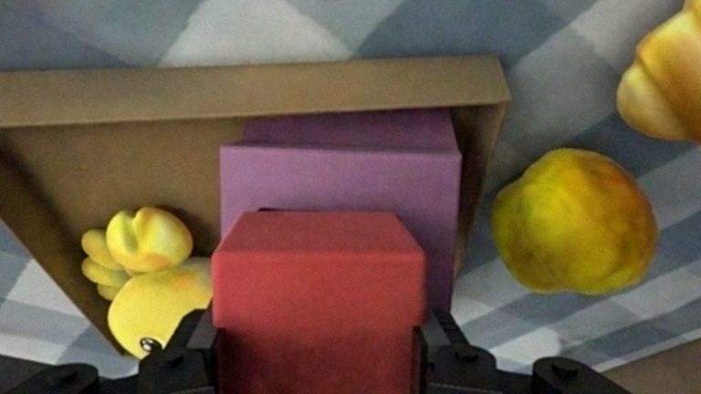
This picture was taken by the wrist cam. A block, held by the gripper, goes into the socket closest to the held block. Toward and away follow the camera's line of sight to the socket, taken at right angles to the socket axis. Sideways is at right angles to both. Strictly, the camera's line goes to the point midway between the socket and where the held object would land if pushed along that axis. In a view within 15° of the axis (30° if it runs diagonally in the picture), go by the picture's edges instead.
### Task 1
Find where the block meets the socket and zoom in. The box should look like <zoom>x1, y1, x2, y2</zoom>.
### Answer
<zoom>230, 110, 510, 390</zoom>
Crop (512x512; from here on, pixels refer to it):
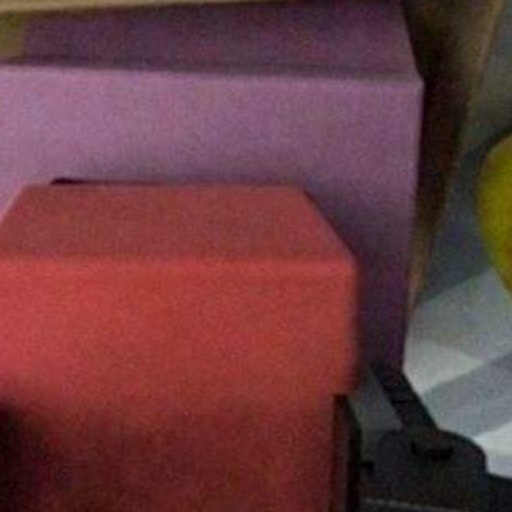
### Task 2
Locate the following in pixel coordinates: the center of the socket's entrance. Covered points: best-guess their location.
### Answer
[175, 314]
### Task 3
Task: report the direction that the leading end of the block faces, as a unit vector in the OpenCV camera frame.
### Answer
[-0.07, -0.18, 0.98]
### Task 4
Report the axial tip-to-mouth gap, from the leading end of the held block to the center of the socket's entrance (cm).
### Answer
1.56 cm
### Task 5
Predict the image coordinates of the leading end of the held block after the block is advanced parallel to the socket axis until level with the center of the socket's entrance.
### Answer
[176, 294]
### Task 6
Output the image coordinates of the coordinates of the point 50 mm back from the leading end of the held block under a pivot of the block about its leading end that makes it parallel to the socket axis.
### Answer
[85, 455]
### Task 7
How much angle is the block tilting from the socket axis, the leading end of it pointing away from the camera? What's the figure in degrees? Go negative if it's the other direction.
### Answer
6
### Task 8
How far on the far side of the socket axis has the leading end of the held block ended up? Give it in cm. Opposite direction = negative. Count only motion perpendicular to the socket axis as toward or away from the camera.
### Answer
-0.36
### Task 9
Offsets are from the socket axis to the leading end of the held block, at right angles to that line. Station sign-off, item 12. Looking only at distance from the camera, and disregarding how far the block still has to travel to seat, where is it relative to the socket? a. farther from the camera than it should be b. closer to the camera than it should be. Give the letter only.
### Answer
b
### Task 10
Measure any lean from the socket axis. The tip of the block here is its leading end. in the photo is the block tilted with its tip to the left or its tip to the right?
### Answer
left
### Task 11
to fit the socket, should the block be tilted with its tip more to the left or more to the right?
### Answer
right
